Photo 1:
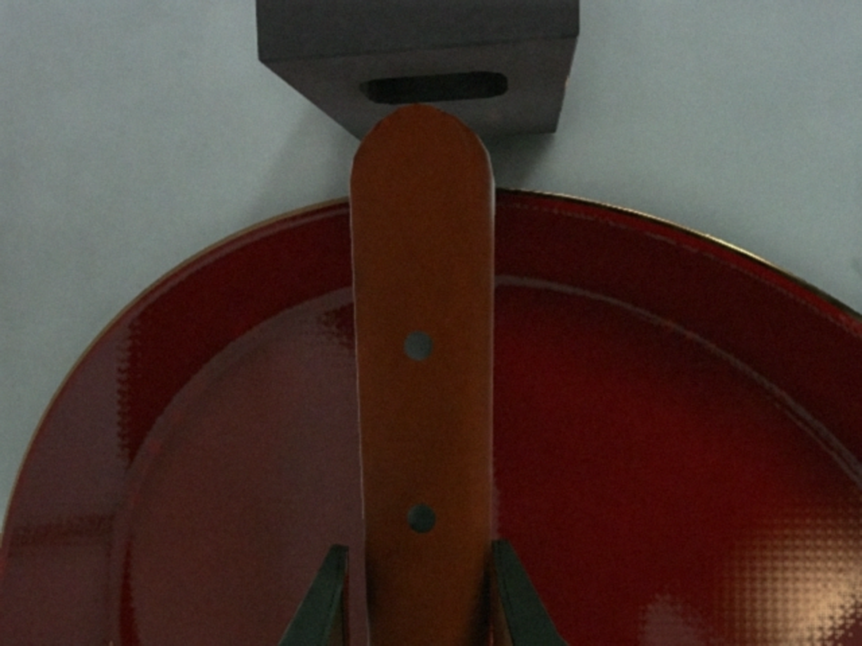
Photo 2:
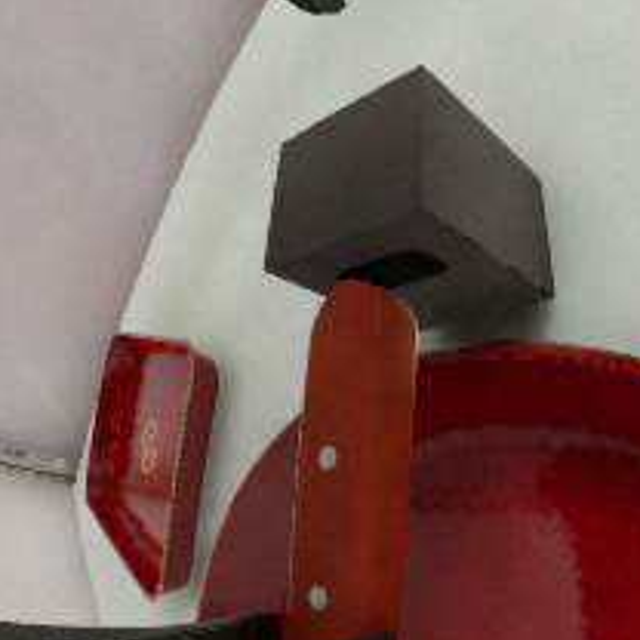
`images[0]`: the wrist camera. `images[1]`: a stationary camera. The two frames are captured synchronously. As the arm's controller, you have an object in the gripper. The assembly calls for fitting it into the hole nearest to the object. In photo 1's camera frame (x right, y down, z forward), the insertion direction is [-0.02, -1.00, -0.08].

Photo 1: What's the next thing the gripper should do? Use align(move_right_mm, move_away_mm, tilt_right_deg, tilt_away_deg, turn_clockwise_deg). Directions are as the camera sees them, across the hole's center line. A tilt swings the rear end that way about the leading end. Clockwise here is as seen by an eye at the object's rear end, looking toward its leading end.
align(2.6, 7.7, 0, 5, 0)
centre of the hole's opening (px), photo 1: (434, 89)
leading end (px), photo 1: (421, 117)
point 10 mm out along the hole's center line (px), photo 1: (435, 140)
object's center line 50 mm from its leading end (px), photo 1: (425, 382)
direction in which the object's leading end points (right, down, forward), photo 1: [-0.02, -1.00, 0.00]
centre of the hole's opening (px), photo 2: (391, 272)
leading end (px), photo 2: (366, 291)
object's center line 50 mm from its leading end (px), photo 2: (349, 495)
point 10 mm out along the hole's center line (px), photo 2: (391, 308)
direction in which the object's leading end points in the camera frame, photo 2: [0.03, -0.85, 0.53]
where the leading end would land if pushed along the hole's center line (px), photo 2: (367, 264)
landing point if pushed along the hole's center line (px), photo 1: (420, 76)

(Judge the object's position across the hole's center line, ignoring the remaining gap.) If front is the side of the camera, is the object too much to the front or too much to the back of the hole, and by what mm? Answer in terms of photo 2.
Too much to the front, 5.1 mm.

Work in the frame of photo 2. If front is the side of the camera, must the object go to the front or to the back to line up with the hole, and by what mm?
To the back, 5.1 mm.
